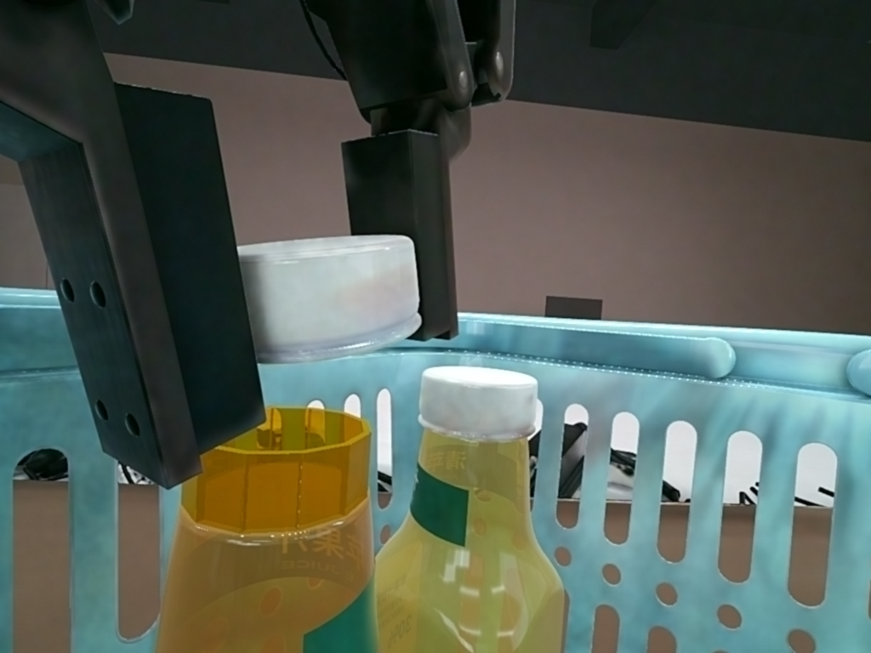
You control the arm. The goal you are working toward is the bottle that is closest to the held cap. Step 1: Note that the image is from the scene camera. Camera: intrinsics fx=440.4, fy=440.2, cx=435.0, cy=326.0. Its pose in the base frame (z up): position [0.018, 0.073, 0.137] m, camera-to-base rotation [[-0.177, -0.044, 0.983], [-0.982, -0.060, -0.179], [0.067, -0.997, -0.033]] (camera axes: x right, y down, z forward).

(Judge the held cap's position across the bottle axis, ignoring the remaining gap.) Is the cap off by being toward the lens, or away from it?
Away from the lens, 2.0 mm.
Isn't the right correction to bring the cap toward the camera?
Yes
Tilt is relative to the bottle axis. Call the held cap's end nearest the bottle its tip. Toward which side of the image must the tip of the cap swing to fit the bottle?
Left
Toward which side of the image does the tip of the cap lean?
Right
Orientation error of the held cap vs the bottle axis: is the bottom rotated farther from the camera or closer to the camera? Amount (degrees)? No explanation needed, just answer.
Farther, 11°
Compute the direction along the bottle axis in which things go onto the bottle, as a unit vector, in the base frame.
[0.00, 0.00, -1.00]
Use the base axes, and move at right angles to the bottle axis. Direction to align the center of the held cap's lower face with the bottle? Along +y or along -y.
+y
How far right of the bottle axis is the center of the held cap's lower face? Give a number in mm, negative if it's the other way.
6.1
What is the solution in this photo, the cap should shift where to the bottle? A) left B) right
A
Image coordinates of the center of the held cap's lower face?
(322, 330)
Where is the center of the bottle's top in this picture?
(284, 425)
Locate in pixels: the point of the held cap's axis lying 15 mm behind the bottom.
(312, 254)
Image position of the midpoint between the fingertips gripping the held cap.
(329, 385)
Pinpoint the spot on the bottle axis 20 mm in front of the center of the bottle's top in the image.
(290, 321)
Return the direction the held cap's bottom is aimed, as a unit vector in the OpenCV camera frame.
[0.06, 0.96, 0.26]
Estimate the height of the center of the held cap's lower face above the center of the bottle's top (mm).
18.4 mm
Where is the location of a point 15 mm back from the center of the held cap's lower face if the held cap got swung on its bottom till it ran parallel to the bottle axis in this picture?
(327, 254)
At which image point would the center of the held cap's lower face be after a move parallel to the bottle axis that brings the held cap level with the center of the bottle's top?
(317, 423)
